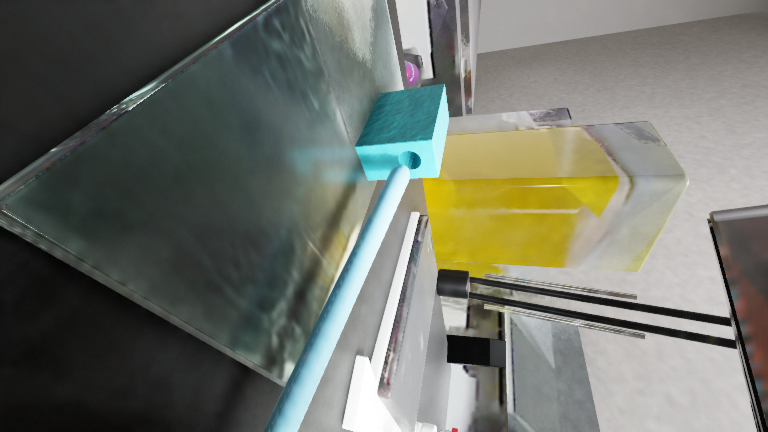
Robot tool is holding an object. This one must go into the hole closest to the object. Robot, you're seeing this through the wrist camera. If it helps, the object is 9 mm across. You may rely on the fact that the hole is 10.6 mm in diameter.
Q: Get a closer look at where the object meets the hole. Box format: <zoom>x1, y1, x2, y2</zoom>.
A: <zoom>360, 120, 460, 220</zoom>
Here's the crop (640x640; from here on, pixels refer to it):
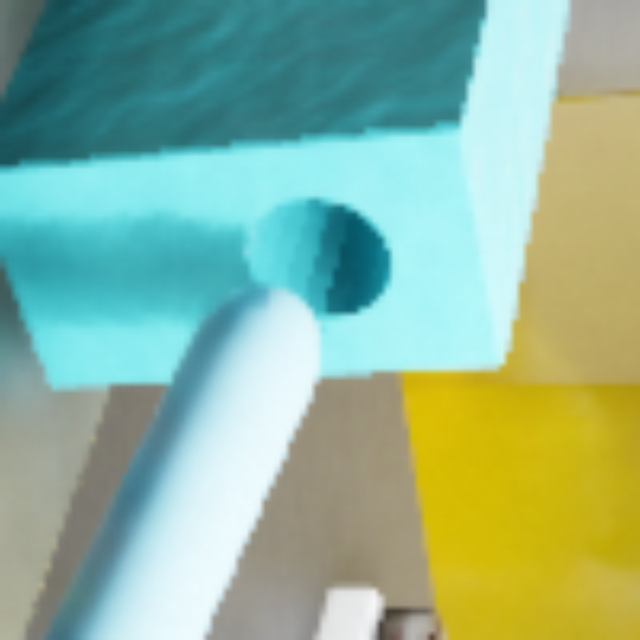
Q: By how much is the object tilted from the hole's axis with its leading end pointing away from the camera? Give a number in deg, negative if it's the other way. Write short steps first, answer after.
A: If it were straight, the object would be seen about 42° from end-on
It's seen about 45° from end-on
Its rear end leans 45 - 42 = 3° away from the camera, so its leading end points toward the camera
Answer: -3
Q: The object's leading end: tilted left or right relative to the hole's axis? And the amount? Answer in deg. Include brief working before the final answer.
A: Leading end at [270, 322]
20 mm back along its center line: [175, 525]
If it were straight, that would be at [210, 525]
The difference has a component of 33.2 px left
At about 15.65 px/mm, that's 33.2 / 15.65 = 2.1 mm
Its rear end leans asin(2.1 / 20) = 6° that way, so its leading end points right
Answer: 6° right
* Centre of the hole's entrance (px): [318, 259]
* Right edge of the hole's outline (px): [390, 280]
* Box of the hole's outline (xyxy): [245, 198, 392, 317]
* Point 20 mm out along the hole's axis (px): [264, 451]
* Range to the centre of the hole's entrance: 14.4 cm
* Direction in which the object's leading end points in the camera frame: [0.34, -0.74, 0.58]
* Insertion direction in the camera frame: [0.23, -0.74, 0.63]
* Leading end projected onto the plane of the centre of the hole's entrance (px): [288, 262]
